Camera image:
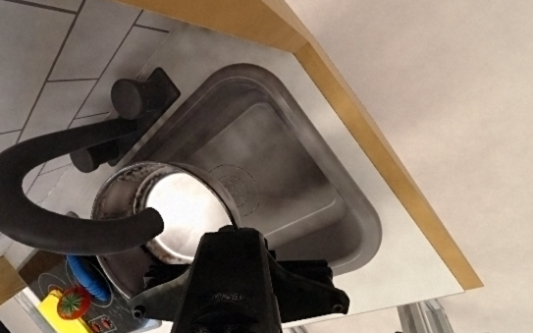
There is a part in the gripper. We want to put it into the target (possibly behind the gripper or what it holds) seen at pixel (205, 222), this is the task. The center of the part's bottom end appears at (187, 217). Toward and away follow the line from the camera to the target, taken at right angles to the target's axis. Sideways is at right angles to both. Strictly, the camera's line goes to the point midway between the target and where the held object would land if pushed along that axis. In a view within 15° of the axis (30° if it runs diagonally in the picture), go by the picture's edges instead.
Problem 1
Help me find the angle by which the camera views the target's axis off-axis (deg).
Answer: 44.3
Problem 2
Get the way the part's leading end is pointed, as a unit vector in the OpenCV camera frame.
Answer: [0.24, -0.21, 0.95]
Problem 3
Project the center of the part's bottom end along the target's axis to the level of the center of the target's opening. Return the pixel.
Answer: (193, 210)
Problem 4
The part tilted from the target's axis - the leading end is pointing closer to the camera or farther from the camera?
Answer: farther
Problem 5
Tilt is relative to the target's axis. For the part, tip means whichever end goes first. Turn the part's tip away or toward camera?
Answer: toward
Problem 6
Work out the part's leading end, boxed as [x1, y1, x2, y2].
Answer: [144, 169, 235, 260]
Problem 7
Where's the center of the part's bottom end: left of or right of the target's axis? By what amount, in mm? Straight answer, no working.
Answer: 14.7 mm left
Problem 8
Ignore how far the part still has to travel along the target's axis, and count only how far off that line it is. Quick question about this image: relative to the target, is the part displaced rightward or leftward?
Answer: It's displaced leftward.
